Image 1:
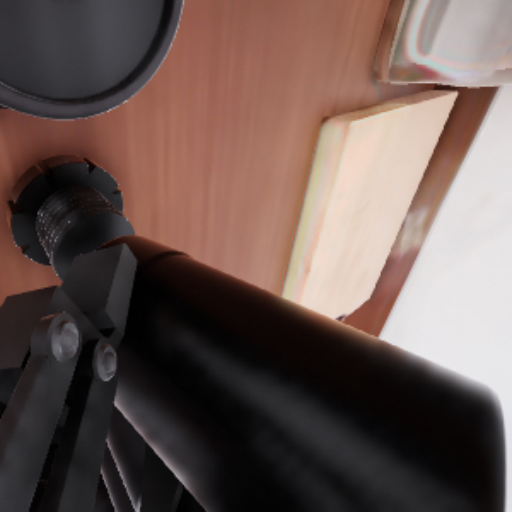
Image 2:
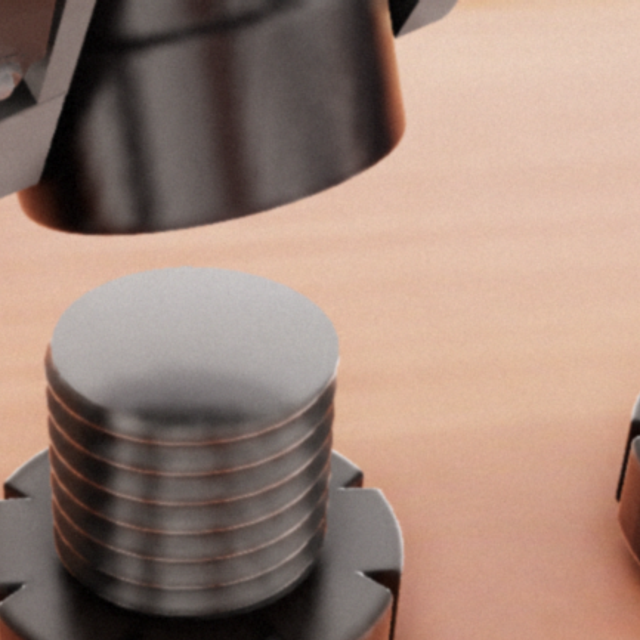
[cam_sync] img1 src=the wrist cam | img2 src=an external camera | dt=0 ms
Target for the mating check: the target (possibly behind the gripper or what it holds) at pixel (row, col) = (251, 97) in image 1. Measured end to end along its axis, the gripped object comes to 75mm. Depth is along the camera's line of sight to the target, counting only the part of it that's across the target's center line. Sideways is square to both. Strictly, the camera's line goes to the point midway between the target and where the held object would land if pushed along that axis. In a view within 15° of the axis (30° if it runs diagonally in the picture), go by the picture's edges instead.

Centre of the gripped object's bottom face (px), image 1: [120, 298]
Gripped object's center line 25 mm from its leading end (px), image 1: [177, 338]
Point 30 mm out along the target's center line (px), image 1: [134, 303]
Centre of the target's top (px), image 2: [194, 340]
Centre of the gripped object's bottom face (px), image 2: [211, 163]
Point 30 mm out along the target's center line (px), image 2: [196, 108]
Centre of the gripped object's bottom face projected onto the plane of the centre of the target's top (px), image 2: [209, 351]
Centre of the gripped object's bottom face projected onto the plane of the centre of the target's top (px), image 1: [92, 256]
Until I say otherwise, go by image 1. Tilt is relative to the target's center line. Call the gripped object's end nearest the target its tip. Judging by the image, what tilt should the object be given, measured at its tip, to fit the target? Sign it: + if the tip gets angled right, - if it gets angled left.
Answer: 15°
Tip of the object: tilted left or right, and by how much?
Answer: Left by 15°
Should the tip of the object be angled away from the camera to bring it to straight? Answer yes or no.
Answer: no
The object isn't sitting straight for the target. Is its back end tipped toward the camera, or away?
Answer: Toward
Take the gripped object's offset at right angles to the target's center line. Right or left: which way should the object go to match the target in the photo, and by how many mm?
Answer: Right, 2.9 mm
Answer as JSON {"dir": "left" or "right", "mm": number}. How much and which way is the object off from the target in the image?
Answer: {"dir": "left", "mm": 2.9}
